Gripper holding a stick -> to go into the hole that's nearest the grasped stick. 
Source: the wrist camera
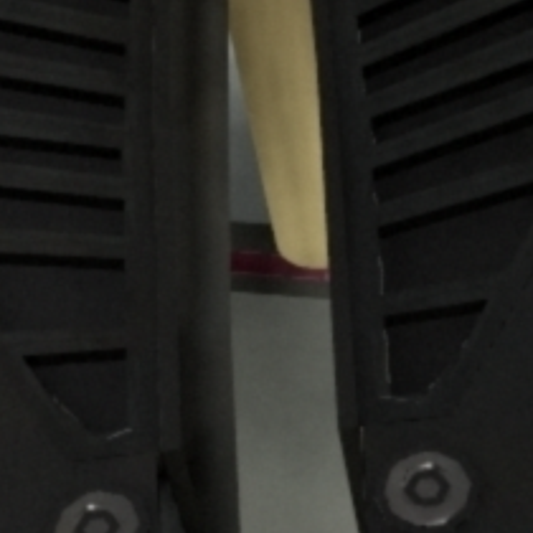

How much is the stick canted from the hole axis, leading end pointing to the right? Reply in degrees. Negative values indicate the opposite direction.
2
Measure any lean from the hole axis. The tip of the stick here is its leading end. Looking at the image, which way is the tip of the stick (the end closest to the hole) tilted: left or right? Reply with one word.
right
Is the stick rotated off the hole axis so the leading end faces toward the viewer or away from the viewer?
away
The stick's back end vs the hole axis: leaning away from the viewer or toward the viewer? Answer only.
toward
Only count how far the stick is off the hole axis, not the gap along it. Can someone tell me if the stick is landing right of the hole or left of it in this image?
It's landing right of it.
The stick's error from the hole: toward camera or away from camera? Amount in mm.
Toward camera, 1 mm.
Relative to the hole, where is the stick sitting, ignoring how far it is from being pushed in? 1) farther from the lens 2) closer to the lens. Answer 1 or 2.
2
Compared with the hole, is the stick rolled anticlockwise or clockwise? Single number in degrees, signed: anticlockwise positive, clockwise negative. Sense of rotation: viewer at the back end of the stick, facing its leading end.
12
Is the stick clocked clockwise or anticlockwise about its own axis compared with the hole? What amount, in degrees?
12° anticlockwise
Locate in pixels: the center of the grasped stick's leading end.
(329, 261)
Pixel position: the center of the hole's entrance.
(276, 265)
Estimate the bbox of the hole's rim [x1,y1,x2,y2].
[222, 251, 329, 278]
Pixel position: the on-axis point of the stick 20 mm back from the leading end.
(305, 133)
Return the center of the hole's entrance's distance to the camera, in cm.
20.2 cm
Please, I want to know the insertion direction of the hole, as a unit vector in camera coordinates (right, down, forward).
[0.07, 0.72, 0.69]
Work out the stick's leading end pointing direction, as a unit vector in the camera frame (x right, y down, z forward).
[0.09, 0.66, 0.75]
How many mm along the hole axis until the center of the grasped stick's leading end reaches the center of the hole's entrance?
1 mm
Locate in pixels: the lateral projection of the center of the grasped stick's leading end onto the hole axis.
(274, 258)
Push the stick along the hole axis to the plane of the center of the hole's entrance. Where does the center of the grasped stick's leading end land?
(330, 267)
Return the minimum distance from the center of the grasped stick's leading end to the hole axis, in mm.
6
